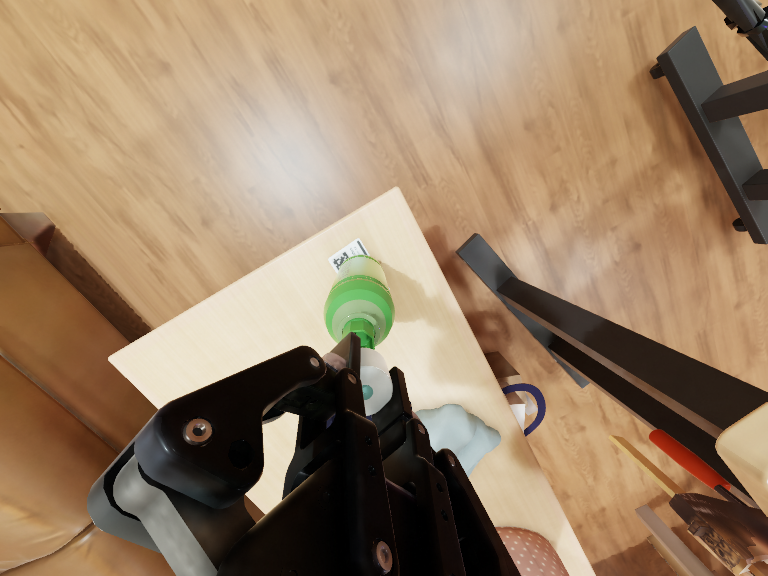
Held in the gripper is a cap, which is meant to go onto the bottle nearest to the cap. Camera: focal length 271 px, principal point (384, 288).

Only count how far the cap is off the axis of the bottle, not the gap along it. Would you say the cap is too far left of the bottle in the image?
No
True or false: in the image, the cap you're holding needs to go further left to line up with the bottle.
True
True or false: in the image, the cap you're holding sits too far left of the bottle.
False
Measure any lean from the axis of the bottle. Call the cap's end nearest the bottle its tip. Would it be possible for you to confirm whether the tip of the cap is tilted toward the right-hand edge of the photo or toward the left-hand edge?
It is tilted toward the left-hand edge.
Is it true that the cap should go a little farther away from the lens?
Yes
